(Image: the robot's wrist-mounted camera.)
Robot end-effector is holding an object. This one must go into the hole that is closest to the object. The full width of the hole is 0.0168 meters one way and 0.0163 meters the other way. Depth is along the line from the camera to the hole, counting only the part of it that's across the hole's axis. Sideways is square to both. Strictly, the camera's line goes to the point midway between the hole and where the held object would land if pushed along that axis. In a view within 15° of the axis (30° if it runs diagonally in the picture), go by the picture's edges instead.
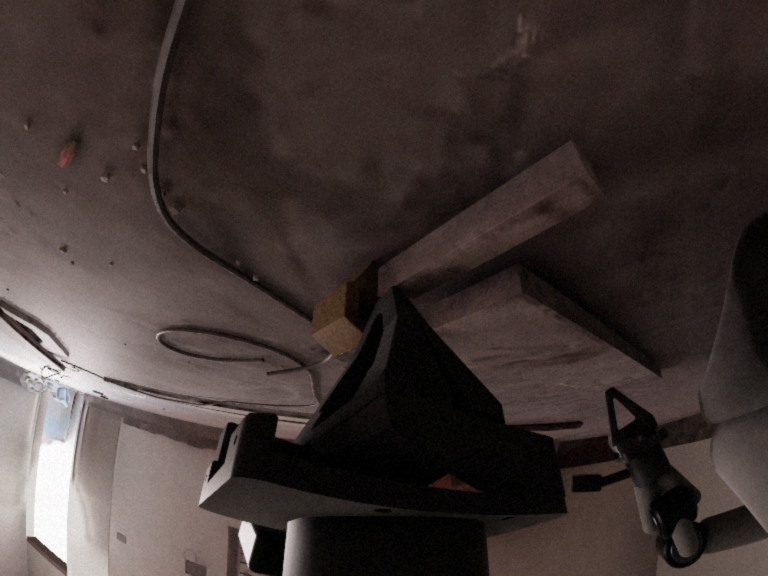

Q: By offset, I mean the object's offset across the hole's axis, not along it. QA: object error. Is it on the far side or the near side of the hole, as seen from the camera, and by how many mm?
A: Far side, 5.8 mm
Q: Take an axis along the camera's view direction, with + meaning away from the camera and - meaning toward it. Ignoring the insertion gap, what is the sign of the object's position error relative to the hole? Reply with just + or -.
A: +
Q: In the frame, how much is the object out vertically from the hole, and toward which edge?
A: 4.2 mm, toward the top edge
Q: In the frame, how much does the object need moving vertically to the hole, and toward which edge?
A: 4.2 mm, toward the bottom edge
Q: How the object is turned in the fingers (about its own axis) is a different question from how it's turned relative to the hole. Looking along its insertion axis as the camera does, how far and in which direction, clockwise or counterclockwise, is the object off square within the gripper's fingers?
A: It's 11° counterclockwise off square in the fingers.
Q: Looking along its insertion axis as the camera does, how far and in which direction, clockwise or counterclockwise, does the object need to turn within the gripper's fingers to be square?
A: It needs to turn 11° clockwise in the fingers.
